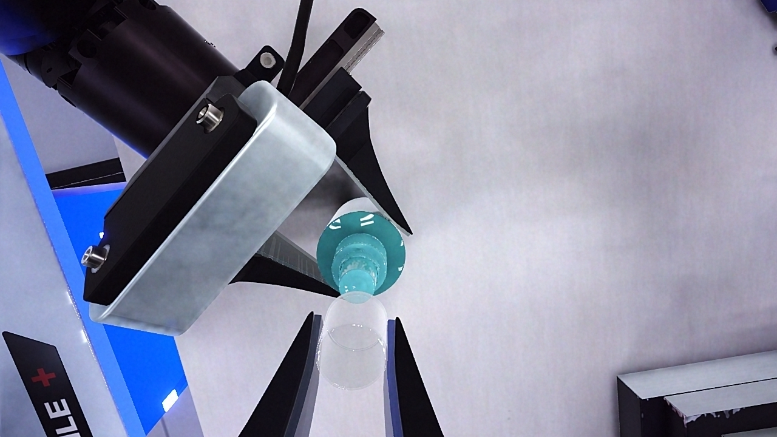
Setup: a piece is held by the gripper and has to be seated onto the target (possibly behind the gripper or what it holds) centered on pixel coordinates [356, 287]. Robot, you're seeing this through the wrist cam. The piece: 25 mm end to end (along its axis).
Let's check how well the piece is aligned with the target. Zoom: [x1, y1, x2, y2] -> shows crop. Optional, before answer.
[280, 220, 450, 390]
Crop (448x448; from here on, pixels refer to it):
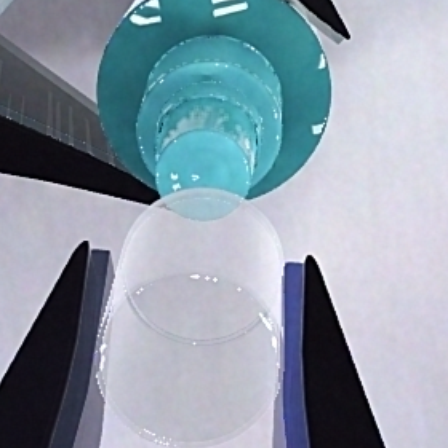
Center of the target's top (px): (203, 177)
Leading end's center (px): (202, 266)
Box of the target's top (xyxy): [154, 130, 251, 223]
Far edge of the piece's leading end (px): (191, 343)
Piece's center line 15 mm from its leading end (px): (195, 319)
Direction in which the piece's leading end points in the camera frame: [-0.03, -0.12, 0.99]
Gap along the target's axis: 25 mm
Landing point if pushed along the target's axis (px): (212, 194)
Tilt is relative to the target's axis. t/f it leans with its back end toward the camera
true
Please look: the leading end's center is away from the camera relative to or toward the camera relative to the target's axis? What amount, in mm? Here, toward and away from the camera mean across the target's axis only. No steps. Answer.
2 mm away
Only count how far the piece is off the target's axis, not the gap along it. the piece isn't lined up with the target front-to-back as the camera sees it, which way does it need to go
forward, toward the camera
